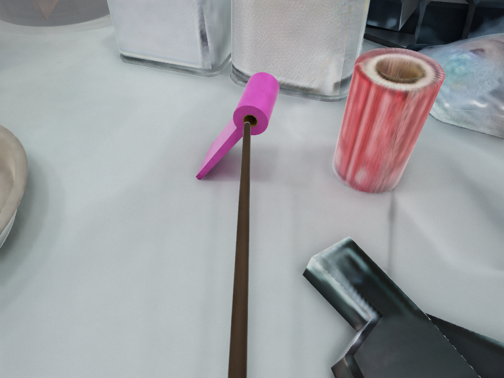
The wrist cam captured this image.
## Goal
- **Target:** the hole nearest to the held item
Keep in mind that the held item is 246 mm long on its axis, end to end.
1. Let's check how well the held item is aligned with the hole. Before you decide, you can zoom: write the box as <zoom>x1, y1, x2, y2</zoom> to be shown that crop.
<zoom>190, 80, 290, 180</zoom>
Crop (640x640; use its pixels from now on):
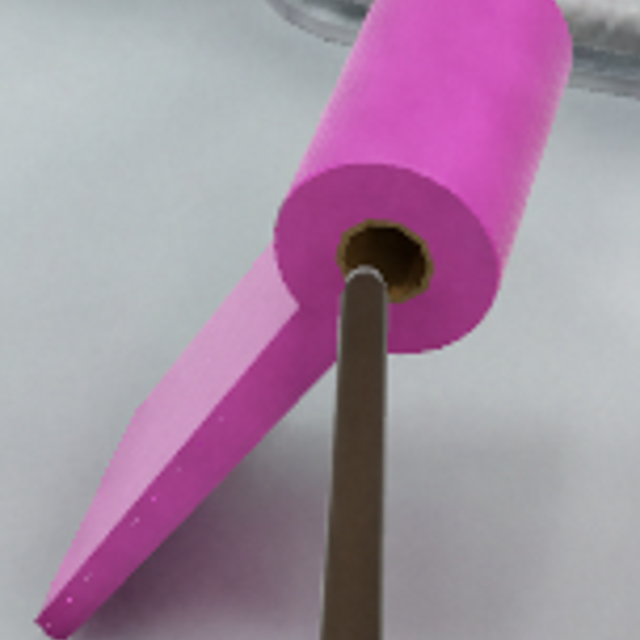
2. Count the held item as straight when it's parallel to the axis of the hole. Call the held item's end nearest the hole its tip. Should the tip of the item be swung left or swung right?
It should be swung right.
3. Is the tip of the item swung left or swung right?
It's swung left.
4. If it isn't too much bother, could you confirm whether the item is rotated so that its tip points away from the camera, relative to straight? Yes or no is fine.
No
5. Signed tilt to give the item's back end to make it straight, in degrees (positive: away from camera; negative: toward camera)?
-2°
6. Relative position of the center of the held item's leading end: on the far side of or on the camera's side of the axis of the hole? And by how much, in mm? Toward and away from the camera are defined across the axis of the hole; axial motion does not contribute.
Camera's side, 3.7 mm
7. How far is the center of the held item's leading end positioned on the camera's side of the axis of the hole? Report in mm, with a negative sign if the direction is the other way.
3.7
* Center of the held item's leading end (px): [365, 280]
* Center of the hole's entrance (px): [385, 261]
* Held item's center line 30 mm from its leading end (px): [354, 538]
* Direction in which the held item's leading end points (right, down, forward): [0.02, -0.80, 0.60]
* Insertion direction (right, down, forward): [0.22, -0.71, 0.66]
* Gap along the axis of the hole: 8.2 mm
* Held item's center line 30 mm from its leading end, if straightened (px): [276, 503]
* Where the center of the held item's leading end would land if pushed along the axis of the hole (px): [386, 227]
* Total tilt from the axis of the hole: 13°
